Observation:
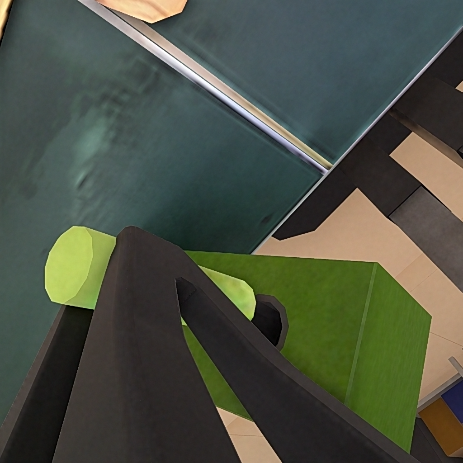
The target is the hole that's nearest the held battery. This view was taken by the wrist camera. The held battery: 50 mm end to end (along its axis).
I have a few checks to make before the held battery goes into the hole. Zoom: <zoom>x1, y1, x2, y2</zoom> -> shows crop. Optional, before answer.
<zoom>160, 230, 330, 400</zoom>
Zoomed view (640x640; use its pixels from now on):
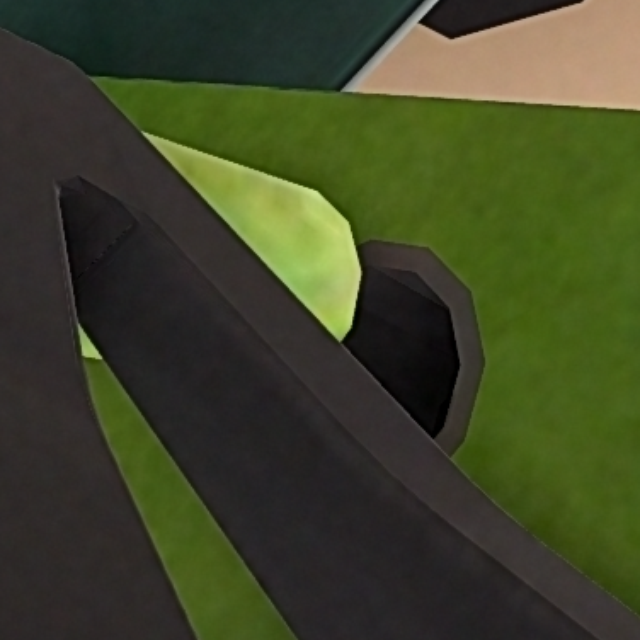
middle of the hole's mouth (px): (360, 376)
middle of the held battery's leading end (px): (285, 287)
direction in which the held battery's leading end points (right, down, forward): [0.60, 0.28, 0.75]
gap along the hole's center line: 11 mm
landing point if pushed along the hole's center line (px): (376, 335)
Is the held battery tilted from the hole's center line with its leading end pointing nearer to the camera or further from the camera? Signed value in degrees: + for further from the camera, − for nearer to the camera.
6
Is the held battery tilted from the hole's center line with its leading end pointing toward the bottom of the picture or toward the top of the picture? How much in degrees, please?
8 degrees up
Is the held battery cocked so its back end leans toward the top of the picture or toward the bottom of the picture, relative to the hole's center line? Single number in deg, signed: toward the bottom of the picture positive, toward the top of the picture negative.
8
